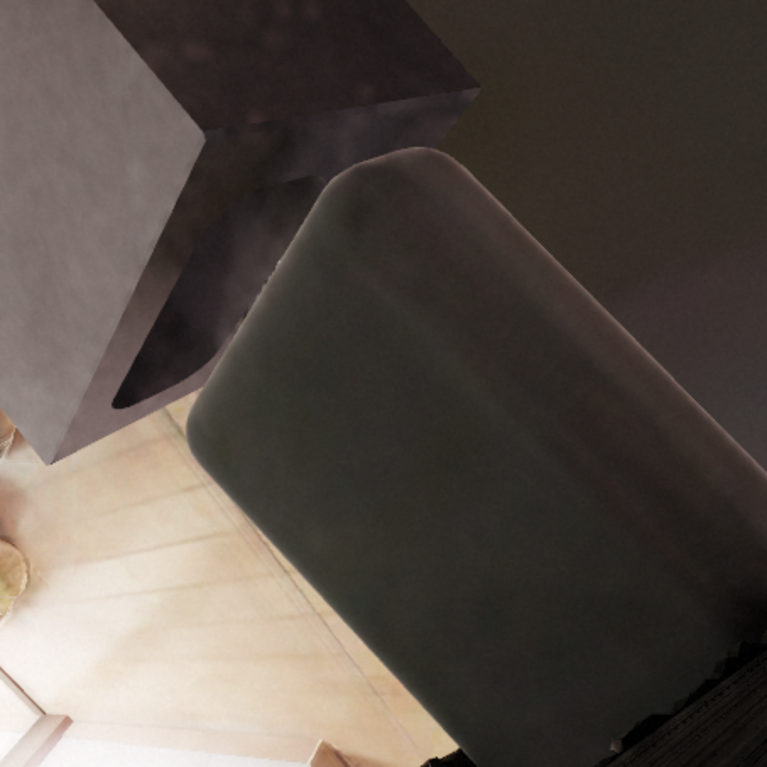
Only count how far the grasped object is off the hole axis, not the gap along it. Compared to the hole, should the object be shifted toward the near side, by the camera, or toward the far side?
Toward the far side, 31.0 mm.
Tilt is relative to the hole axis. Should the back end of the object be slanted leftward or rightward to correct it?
It should be slanted leftward.
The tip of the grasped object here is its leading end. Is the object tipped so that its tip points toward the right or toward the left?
Its tip points toward the left.
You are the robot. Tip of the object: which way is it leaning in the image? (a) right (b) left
b
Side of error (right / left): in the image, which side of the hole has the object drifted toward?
Right
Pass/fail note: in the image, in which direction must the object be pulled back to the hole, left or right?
Left
